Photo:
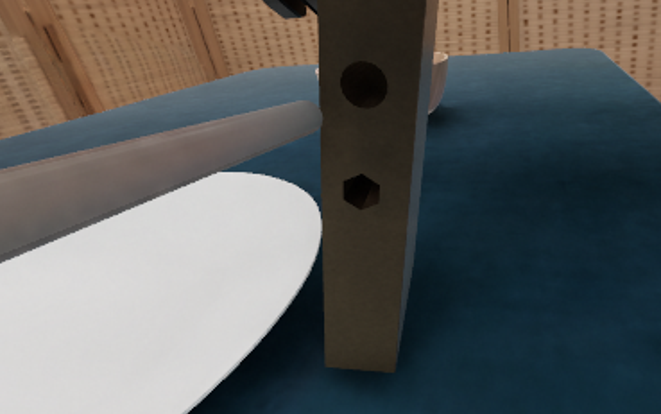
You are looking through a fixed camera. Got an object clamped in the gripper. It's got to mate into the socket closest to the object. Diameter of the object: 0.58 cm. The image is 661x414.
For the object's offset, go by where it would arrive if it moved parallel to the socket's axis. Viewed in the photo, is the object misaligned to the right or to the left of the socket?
Left
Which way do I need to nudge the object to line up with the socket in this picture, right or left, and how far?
Right, 7 mm
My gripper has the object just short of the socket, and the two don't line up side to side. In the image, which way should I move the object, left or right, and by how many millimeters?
Right, 7 mm
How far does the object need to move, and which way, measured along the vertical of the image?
3 mm toward the top
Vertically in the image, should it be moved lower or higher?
Higher
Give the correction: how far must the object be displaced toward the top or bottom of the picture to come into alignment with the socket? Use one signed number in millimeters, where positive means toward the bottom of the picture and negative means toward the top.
-3 mm
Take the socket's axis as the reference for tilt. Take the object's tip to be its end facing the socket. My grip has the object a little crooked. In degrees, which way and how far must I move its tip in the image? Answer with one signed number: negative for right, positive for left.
4°
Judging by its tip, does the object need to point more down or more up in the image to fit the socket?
up
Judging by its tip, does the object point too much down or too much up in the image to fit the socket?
down
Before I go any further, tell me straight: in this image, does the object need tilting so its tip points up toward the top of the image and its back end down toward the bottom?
Yes
